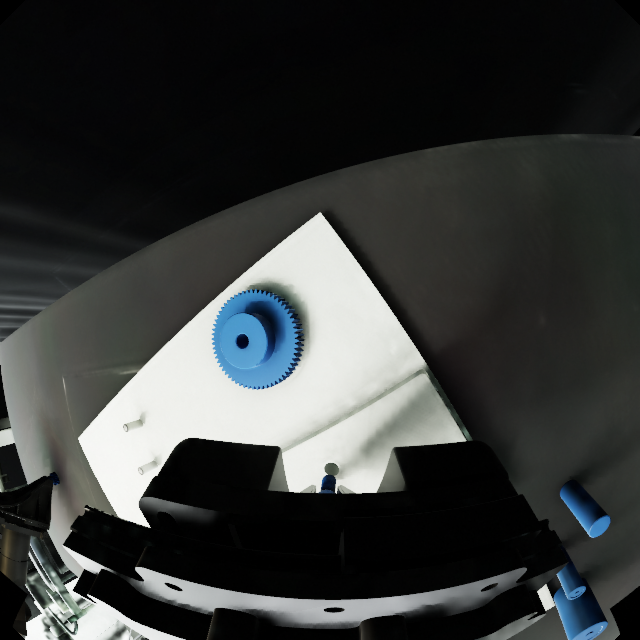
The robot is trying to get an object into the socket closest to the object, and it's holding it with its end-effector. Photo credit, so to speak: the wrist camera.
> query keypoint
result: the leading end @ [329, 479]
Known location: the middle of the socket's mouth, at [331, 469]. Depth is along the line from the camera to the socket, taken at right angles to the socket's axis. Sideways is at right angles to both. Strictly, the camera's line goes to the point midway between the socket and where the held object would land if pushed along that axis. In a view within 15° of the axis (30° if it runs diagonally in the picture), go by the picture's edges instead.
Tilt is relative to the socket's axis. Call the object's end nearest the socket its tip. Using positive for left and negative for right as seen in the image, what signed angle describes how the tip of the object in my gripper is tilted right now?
11.5°
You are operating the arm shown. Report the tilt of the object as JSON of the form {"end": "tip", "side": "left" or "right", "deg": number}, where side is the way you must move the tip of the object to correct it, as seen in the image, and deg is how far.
{"end": "tip", "side": "right", "deg": 11.5}
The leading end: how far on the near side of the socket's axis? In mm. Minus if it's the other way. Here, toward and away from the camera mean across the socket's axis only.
-5.3
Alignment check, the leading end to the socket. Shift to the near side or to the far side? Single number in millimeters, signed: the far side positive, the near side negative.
-5.3
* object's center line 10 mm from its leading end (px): [328, 488]
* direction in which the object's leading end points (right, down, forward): [0.08, -0.01, 1.00]
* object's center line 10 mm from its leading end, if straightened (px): [324, 488]
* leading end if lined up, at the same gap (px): [330, 472]
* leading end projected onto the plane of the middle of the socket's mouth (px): [330, 477]
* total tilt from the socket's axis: 12.2 degrees
